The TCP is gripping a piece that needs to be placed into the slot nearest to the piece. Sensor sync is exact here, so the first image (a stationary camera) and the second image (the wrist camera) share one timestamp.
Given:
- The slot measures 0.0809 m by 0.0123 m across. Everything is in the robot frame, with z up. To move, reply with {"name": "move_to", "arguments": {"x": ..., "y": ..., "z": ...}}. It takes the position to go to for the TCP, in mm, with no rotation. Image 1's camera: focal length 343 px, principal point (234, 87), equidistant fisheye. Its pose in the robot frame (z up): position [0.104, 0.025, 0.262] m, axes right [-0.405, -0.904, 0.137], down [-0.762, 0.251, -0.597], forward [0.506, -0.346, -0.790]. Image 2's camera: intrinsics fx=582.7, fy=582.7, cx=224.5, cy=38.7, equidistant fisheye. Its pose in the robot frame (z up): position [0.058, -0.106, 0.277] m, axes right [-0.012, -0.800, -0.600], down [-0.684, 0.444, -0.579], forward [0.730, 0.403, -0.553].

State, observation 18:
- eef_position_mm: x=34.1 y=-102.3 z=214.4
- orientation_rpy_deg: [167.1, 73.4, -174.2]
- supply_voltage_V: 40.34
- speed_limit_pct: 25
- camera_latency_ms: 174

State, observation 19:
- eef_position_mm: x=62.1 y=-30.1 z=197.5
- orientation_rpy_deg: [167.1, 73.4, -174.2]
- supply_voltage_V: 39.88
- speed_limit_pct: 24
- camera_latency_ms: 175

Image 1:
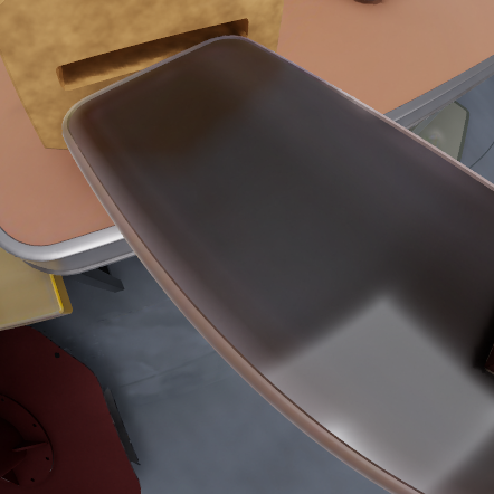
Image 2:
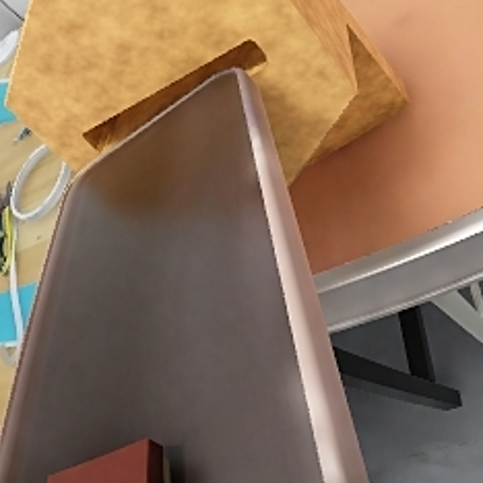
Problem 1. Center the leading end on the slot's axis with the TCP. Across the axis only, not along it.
{"name": "move_to", "arguments": {"x": 62.9, "y": -35.6, "z": 200.2}}
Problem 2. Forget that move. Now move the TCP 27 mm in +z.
{"name": "move_to", "arguments": {"x": 62.1, "y": -30.1, "z": 224.5}}
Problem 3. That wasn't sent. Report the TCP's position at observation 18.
x=34.1 y=-102.3 z=214.4
